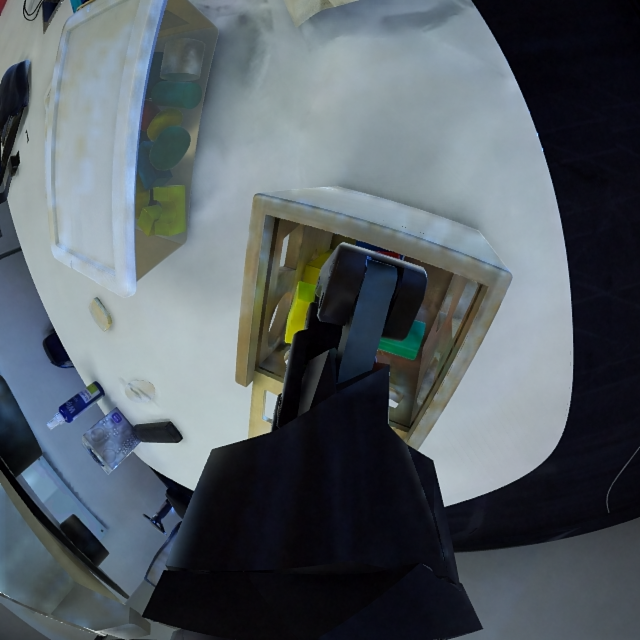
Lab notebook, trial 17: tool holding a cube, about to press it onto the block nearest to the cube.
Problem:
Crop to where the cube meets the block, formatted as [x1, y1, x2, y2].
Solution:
[270, 230, 400, 360]
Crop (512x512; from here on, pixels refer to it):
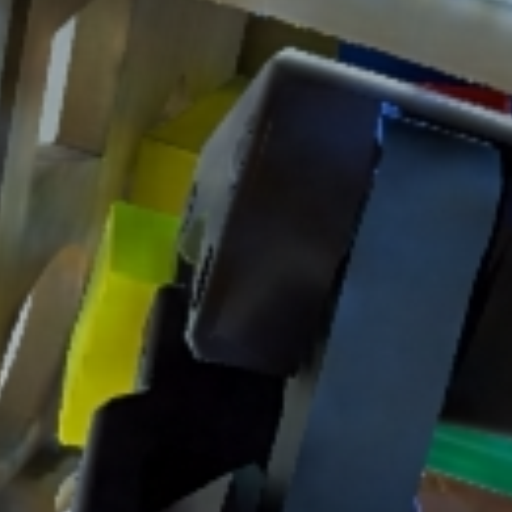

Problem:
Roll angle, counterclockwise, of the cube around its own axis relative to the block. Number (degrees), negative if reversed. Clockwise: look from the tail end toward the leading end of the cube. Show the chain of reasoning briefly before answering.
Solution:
Across its leading end, its midline runs from (89, 278) to (257, 323)
Matched to the block, that would run from (87, 286) to (259, 315)
So it's rolled about 6° clockwise
So: -6

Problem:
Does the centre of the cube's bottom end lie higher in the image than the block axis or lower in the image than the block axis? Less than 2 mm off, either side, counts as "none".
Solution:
Higher

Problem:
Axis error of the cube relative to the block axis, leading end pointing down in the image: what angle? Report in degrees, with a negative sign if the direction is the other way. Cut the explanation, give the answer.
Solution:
-1

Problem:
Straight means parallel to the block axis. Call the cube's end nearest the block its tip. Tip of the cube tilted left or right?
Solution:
Left
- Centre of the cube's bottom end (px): (174, 301)
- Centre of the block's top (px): (191, 219)
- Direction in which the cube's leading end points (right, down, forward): [-0.04, -0.46, 0.89]
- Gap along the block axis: 46.8 mm
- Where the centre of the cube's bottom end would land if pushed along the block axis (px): (260, 214)
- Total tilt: 23°
